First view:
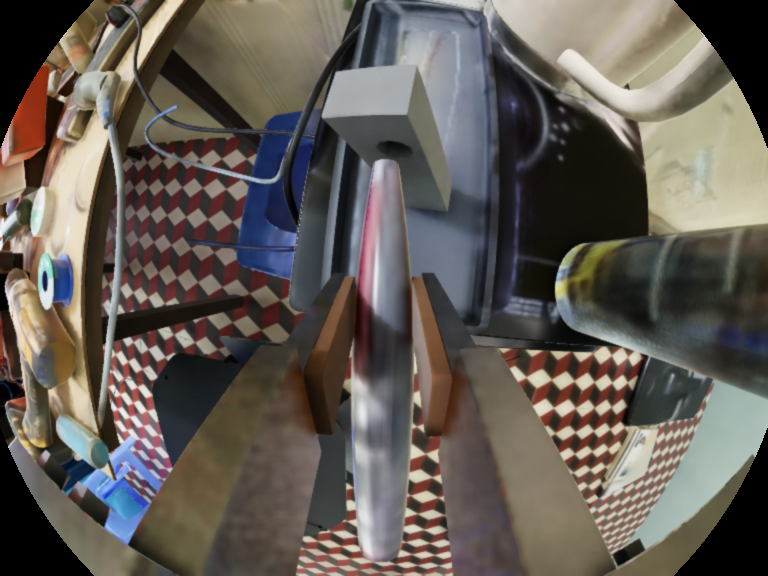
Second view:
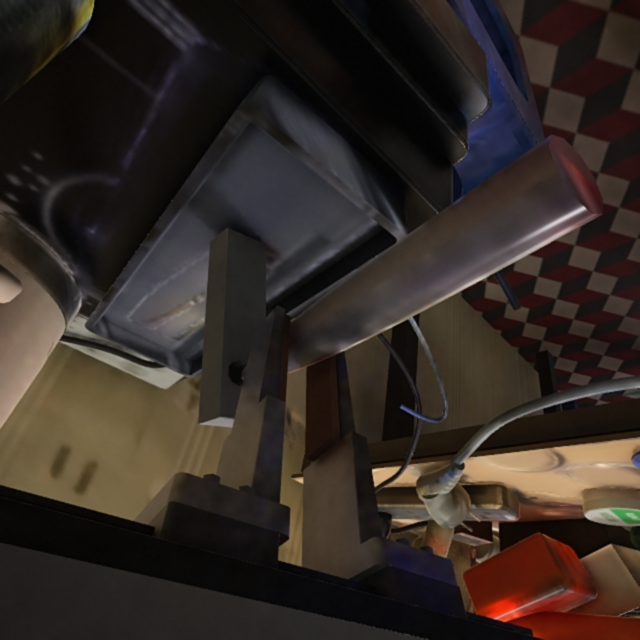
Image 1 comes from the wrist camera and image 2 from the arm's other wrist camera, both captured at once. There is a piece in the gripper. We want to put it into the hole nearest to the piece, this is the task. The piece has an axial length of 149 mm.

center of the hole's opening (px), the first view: [394, 149]
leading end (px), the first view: [385, 164]
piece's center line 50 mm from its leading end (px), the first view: [383, 328]
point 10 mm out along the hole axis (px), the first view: [389, 177]
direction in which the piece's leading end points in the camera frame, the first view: [0.01, -1.00, -0.02]
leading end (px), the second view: [249, 375]
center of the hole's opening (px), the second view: [239, 372]
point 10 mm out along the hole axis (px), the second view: [252, 367]
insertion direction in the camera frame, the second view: [-0.69, 0.32, 0.65]
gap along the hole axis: 6.9 mm
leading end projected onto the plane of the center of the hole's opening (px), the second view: [240, 379]
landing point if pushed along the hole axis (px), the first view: [389, 145]
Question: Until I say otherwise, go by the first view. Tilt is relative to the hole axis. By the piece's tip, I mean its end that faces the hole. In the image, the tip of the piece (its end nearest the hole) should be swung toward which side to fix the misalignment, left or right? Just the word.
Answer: right
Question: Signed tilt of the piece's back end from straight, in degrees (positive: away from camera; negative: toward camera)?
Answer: -3°
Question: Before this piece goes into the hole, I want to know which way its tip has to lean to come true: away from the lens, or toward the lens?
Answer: Toward the lens
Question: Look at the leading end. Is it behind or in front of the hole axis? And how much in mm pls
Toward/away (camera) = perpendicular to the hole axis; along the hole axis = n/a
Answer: in front, 2.7 mm
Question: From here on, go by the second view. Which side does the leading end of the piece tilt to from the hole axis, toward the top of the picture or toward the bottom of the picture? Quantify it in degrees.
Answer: down, 5°
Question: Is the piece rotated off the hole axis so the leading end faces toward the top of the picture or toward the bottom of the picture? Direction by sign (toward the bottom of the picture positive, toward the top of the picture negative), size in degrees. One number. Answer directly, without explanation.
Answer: 5
